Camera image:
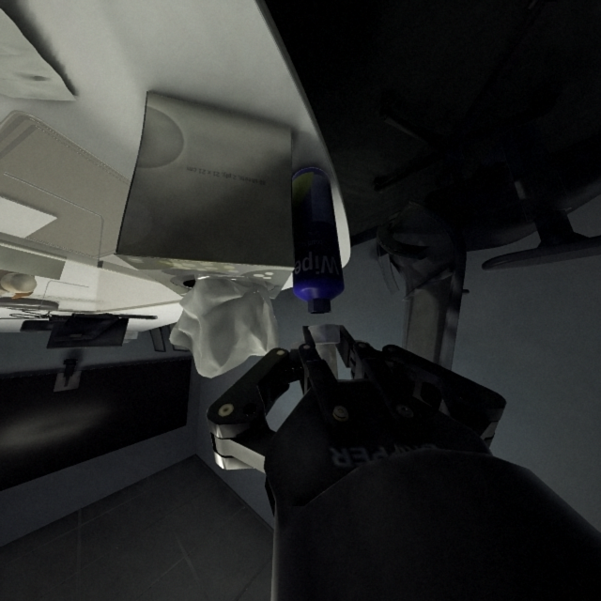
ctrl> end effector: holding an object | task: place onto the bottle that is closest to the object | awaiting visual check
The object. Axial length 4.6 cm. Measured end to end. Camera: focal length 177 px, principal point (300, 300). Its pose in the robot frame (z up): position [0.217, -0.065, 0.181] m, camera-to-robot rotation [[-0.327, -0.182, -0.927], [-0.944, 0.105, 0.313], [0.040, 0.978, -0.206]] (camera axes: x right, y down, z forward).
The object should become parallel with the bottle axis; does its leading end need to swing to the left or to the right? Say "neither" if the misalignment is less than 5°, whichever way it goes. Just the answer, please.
neither
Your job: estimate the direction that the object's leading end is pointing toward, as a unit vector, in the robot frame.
[-0.08, 0.03, -1.00]
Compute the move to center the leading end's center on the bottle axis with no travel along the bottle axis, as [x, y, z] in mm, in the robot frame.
[-4.2, 3.5, 0.0]
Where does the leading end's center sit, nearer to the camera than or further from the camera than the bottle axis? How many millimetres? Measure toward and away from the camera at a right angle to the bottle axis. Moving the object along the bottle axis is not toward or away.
Unclear from this view: somewhere between 31.0 mm nearer and 1.0 mm nearer. I'd look again from closer, or from another side.
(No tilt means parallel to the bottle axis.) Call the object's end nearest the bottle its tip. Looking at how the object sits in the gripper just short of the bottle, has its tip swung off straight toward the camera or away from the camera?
Its tip has swung 4.9° away from the camera.
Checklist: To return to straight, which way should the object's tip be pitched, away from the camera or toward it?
The tip should be pitched 4.9° toward the camera.
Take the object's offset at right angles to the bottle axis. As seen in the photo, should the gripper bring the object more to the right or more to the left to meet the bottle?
It should bring it more to the left.
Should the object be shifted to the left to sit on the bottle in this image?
Yes
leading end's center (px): (323, 326)
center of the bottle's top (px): (319, 312)
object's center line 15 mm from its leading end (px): (324, 343)
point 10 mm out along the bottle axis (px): (320, 322)
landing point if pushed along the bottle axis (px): (322, 311)
